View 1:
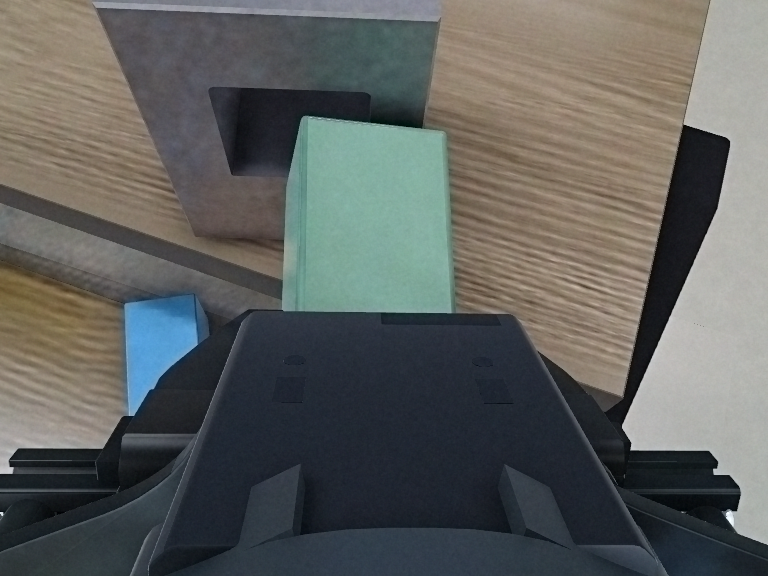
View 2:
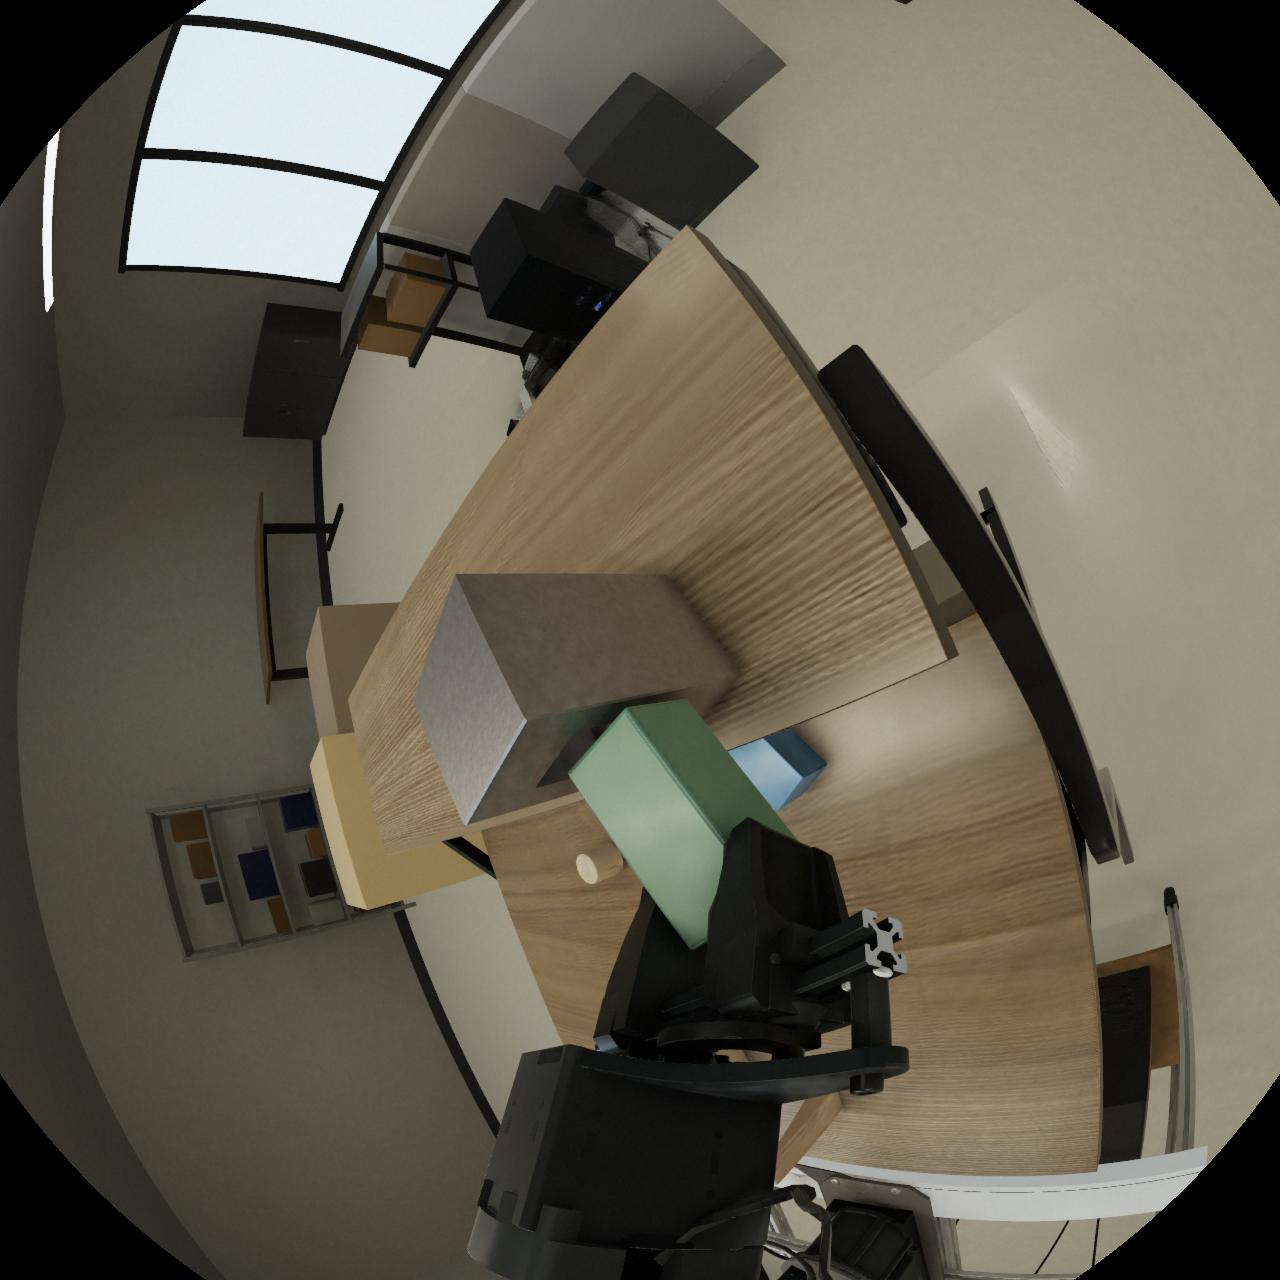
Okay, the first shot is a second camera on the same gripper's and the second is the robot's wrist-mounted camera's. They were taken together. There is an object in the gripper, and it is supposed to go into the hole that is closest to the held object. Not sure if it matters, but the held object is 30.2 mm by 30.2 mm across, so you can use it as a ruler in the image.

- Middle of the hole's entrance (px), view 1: (295, 137)
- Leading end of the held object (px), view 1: (361, 158)
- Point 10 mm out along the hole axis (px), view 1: (292, 176)
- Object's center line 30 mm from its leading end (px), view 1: (362, 286)
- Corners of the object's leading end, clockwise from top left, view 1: (301, 111), (448, 128), (410, 195), (286, 184)
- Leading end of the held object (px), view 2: (626, 734)
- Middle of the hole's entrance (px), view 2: (595, 751)
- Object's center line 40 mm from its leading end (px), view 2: (708, 846)
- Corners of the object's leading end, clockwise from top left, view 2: (624, 705), (685, 697), (628, 757), (564, 773)
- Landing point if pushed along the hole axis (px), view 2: (620, 723)
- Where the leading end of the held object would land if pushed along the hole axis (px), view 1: (362, 143)

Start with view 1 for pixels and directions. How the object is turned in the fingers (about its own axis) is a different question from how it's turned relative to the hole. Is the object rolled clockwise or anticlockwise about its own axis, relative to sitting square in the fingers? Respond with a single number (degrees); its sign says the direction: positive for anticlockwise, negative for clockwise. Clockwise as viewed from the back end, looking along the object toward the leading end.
-10

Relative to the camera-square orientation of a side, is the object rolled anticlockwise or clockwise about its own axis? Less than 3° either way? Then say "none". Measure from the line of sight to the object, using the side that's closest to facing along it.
Clockwise

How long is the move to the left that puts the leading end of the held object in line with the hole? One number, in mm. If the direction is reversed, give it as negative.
+14.8

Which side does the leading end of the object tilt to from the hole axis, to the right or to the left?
Left

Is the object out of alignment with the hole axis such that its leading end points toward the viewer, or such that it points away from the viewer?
Toward

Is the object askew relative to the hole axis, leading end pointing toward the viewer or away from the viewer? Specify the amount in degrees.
Toward, 3°

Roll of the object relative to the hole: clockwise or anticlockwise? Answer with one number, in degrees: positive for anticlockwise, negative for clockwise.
-11

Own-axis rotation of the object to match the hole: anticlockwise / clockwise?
Anticlockwise

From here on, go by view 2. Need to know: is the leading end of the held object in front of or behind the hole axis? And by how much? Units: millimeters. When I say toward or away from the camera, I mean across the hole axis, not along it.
In front, 10.4 mm

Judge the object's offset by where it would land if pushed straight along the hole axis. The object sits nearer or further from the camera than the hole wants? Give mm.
Nearer, 10.4 mm.

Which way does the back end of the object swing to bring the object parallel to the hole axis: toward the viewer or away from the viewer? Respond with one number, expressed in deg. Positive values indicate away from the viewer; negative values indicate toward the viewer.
-1
